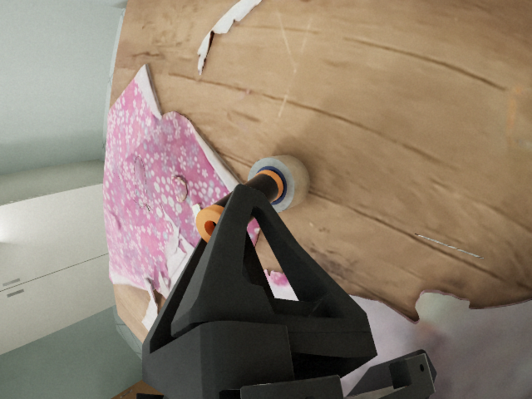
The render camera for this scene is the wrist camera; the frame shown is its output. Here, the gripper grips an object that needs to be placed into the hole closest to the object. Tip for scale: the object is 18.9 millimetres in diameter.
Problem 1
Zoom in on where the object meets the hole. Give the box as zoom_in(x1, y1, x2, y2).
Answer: zoom_in(150, 90, 330, 270)
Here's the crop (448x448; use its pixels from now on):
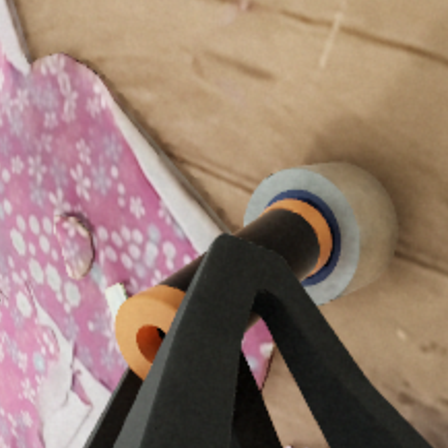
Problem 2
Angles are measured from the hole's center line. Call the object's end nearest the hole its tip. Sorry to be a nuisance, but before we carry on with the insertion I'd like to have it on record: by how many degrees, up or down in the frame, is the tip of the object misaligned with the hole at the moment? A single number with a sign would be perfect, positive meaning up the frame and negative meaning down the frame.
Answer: +12°
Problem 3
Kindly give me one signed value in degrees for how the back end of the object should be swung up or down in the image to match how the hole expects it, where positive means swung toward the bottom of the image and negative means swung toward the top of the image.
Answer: -12°
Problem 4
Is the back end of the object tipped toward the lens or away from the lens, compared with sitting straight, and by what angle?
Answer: Toward the lens, 4°
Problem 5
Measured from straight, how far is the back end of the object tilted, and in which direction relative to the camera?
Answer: 4°, toward the camera
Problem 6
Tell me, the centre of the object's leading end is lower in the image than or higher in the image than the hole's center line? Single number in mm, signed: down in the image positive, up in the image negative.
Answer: -0.5
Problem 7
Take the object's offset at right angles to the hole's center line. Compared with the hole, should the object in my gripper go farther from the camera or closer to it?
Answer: It should go farther from the camera.
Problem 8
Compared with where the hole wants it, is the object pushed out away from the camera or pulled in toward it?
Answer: Pulled in
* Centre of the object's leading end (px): (295,236)
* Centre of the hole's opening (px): (298,238)
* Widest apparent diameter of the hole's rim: 84 px
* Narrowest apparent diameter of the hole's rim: 69 px
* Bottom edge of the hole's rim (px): (309,278)
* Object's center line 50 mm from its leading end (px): (177,328)
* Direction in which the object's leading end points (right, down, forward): [0.43, -0.37, 0.82]
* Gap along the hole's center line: 3.0 mm
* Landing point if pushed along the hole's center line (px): (302,234)
